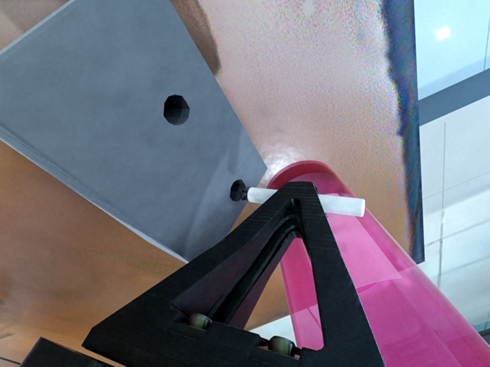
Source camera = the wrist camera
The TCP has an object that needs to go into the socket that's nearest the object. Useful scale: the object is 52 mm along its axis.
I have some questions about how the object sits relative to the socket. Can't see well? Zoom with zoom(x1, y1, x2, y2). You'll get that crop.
zoom(190, 140, 290, 240)
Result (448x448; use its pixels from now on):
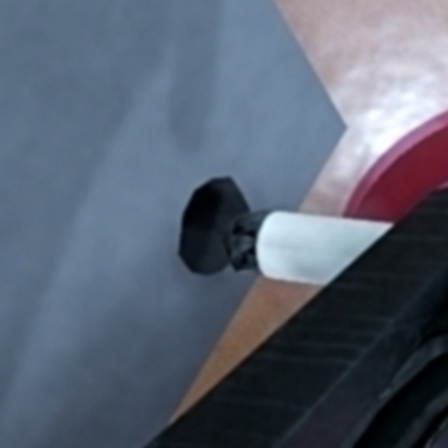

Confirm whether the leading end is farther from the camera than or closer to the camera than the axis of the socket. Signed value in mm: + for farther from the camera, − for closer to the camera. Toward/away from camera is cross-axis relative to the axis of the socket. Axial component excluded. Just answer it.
-5.1

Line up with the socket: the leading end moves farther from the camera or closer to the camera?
farther

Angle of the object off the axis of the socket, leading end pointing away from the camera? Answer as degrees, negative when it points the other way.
-10
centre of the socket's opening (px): [215, 229]
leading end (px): [224, 237]
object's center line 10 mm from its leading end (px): [313, 247]
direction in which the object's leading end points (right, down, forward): [-0.88, -0.09, 0.47]
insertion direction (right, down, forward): [-0.76, -0.17, 0.63]
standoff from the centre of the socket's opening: 5.8 mm
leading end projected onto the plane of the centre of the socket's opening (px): [183, 226]
